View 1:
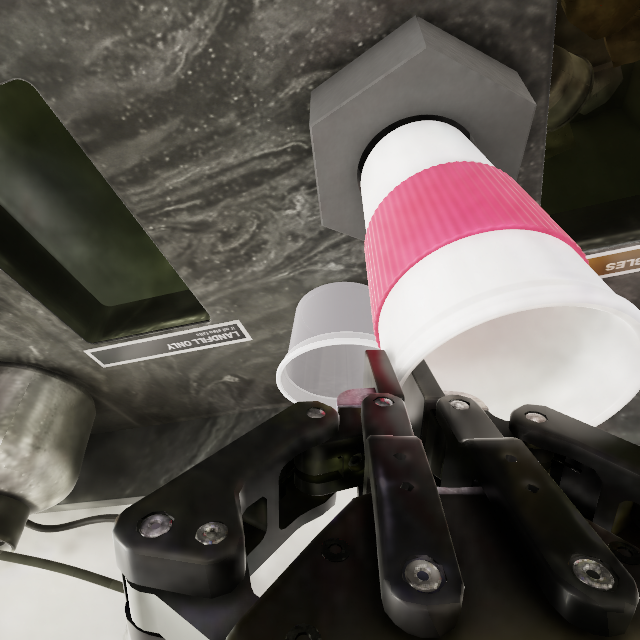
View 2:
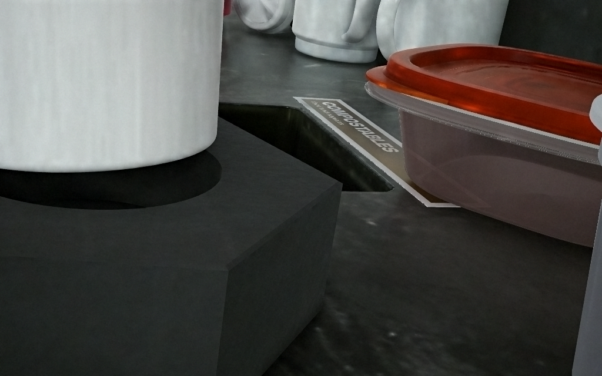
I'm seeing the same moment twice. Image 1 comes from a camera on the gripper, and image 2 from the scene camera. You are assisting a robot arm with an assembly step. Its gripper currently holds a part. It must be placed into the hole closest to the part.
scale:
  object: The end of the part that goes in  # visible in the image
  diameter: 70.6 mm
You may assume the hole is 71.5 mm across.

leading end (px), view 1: [417, 177]
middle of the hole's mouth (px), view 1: [416, 172]
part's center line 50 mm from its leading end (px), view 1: [437, 222]
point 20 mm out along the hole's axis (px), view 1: [421, 192]
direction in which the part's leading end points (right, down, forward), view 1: [-0.06, -0.69, 0.72]
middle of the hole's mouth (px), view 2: [89, 158]
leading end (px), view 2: [89, 142]
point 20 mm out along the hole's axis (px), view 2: [93, 86]
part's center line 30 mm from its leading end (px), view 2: [83, 28]
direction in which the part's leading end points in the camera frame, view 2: [-0.02, 0.96, 0.27]
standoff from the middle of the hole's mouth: 4.6 mm
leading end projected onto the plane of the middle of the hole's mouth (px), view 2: [88, 158]
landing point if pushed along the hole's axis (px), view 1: [416, 172]

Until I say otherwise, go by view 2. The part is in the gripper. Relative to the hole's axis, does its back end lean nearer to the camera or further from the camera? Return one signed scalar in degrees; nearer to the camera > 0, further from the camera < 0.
-5

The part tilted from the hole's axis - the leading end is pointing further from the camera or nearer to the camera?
nearer

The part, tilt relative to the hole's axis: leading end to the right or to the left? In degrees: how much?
right, 6°

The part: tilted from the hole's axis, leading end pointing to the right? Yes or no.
yes
